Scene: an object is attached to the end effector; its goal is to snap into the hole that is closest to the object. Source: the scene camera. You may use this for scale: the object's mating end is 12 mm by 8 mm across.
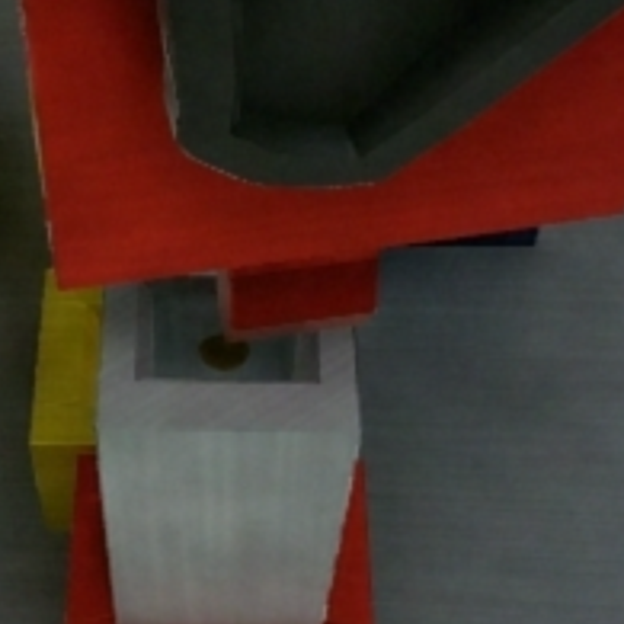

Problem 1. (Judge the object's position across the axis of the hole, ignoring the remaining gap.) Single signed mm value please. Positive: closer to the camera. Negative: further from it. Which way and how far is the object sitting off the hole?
-1.2

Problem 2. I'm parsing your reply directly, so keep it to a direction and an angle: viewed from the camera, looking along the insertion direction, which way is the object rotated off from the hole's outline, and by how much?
counterclockwise 11°

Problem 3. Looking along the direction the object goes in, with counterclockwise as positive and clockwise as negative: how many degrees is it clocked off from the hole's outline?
11°

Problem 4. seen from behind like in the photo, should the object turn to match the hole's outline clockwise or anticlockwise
clockwise

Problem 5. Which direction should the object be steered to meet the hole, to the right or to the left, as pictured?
It should be steered to the left.

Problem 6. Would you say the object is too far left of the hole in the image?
No
